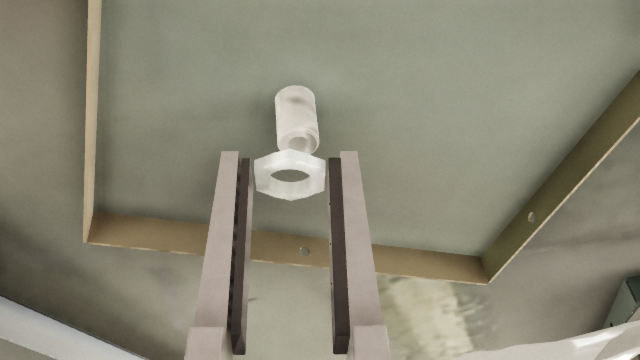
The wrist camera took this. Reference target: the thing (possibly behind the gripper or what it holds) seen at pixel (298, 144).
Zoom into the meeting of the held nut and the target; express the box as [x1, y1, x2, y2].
[240, 100, 360, 220]
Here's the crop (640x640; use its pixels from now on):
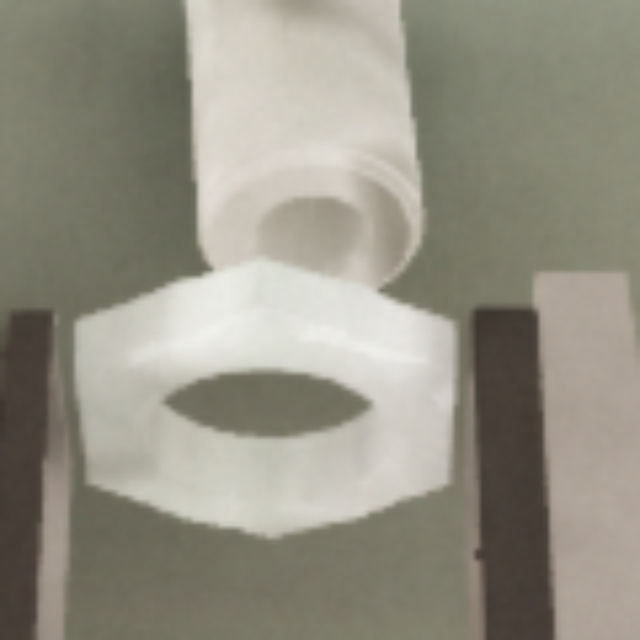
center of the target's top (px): (312, 238)
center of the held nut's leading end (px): (268, 372)
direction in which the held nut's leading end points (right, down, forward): [-0.01, -0.84, 0.54]
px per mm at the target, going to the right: 20.6
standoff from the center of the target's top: 0.89 cm
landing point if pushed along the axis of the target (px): (259, 238)

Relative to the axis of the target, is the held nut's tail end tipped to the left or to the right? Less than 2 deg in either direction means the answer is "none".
left

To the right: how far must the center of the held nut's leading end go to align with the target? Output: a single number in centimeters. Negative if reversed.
0.26

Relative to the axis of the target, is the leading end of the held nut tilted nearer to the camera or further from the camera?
nearer

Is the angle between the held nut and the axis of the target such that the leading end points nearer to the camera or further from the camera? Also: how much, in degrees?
9.2 deg nearer
